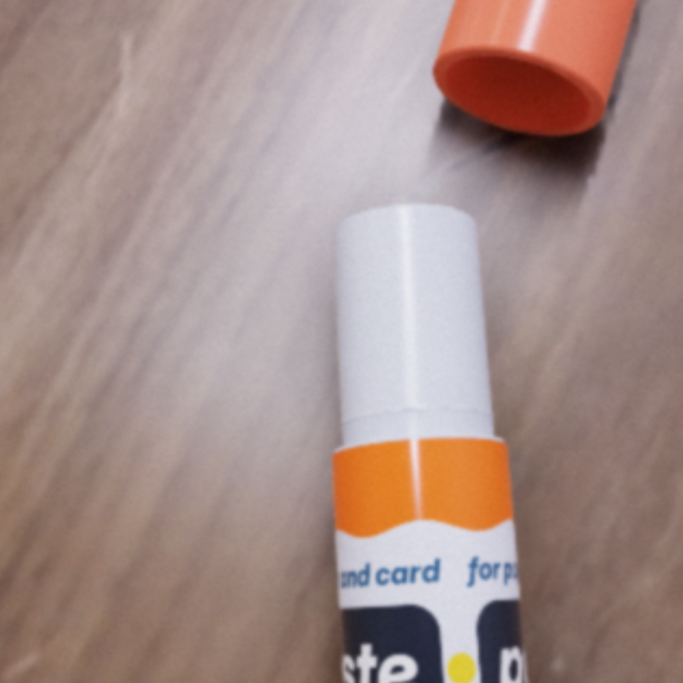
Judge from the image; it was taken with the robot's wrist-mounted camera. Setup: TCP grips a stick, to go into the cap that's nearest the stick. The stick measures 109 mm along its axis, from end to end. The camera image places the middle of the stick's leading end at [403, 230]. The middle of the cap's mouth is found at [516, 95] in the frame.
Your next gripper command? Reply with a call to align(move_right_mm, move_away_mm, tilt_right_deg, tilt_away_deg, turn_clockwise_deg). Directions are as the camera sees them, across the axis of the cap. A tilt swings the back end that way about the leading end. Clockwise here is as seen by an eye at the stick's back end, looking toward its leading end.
align(9.6, -3.1, -20, 4, 0)
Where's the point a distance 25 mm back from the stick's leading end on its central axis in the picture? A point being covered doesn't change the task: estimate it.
[415, 402]
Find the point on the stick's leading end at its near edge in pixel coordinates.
[407, 203]
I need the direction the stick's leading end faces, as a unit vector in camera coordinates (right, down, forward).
[-0.05, -0.98, 0.20]
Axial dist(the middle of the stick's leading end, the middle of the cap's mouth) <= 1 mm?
No
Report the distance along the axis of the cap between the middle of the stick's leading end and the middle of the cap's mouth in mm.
22.8 mm
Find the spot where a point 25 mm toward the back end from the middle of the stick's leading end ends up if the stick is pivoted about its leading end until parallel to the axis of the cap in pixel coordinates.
[351, 396]
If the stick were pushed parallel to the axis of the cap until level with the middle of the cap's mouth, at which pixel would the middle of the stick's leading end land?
[449, 85]
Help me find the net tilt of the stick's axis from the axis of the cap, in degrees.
21
